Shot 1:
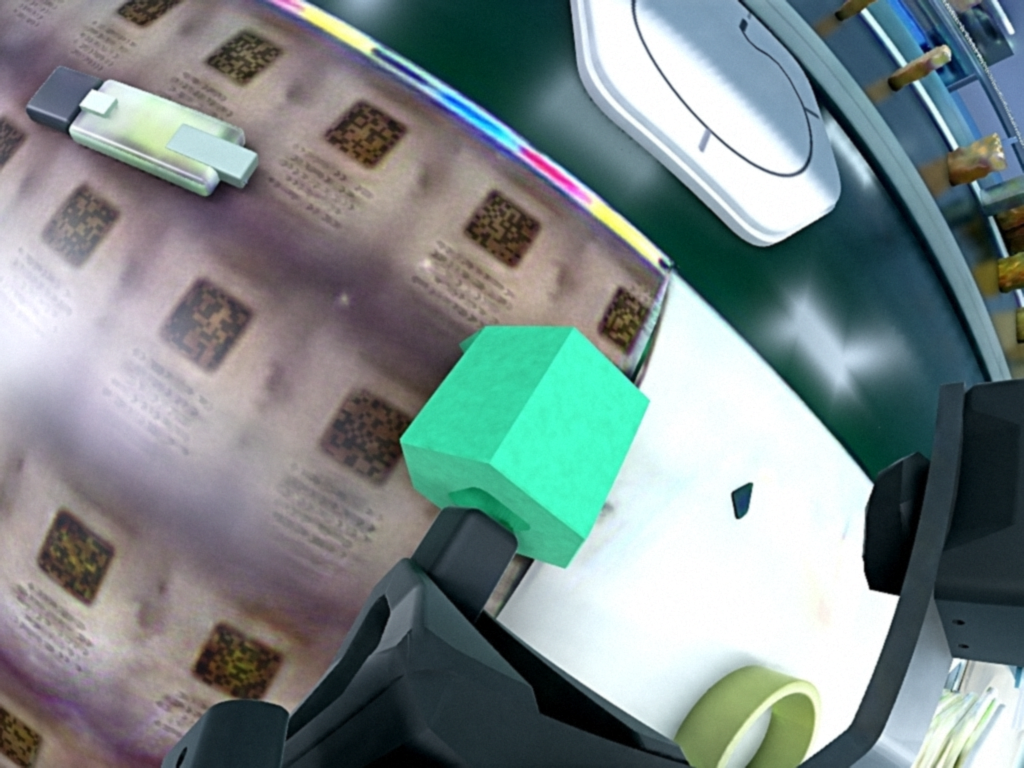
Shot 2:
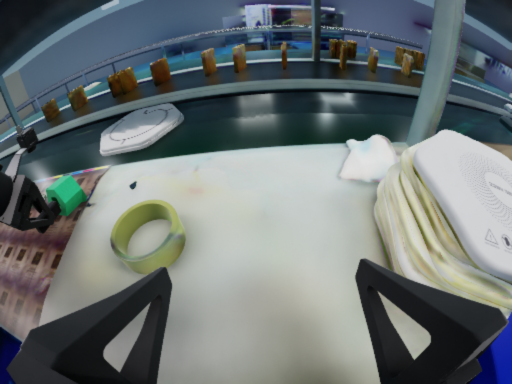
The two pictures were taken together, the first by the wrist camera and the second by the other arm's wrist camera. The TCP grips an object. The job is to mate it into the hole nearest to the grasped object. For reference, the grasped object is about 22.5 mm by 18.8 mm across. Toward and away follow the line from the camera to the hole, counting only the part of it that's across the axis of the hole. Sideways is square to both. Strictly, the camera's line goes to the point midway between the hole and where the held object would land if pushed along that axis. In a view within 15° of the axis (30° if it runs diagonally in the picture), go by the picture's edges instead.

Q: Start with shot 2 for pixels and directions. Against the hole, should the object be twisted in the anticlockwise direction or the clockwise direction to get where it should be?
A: anticlockwise
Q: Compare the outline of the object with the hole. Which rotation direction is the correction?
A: Counterclockwise
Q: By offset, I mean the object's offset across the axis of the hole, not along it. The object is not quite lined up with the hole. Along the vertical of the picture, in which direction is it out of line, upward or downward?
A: Downward
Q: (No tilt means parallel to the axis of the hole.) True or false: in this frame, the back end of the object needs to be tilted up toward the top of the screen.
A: True
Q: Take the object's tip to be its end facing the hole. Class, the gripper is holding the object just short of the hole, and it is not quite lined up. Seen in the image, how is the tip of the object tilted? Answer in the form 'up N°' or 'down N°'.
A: up 5°
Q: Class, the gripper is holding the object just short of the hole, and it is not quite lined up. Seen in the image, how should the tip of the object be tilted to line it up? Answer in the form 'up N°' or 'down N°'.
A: down 5°
